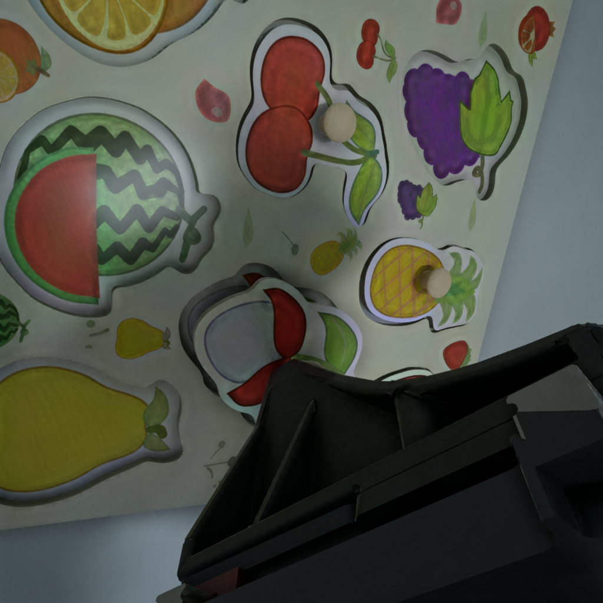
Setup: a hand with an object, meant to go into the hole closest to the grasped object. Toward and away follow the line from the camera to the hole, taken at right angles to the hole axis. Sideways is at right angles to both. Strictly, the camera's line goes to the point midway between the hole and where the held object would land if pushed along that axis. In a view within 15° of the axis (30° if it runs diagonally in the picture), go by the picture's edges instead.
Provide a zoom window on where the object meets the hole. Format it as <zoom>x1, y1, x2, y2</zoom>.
<zoom>130, 160, 470, 500</zoom>
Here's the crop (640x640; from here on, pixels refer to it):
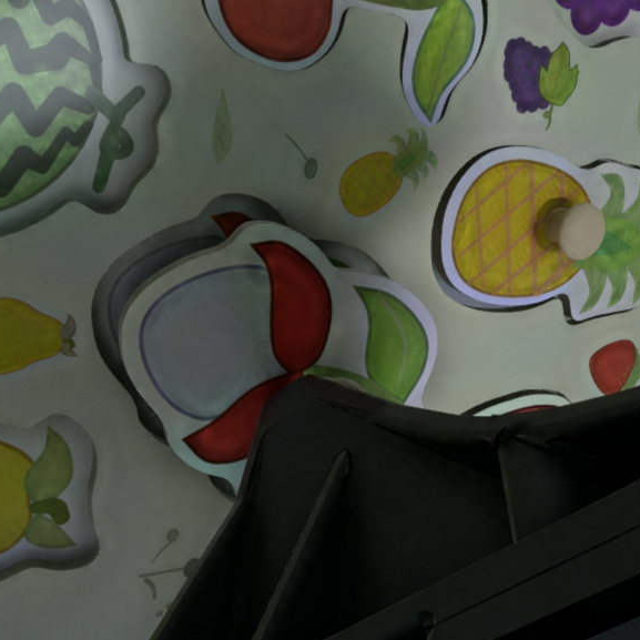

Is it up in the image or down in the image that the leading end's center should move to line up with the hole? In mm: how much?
Up, 0.6 mm

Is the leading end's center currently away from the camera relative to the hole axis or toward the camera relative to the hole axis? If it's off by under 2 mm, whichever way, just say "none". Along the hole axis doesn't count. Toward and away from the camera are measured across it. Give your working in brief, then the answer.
Leading end at (301, 375), hole at (270, 349)
Gap along the axis ≈ 6.4 mm
Pushed straight in, it lands at (287, 365)
Its miss has a component of 22.6 px away from the camera
Scale that way ≈ 4.11 px/mm
Offset = 22.6 / 4.11 = 5.5 mm
=> Away

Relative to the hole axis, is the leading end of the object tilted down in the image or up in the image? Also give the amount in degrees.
Up, 4°

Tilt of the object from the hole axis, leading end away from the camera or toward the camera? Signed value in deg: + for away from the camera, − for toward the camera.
6

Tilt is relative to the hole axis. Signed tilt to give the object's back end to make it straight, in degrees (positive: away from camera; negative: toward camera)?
+6°
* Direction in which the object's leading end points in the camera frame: [-0.35, -0.23, 0.91]
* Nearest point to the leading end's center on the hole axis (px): (284, 359)
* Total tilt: 8°
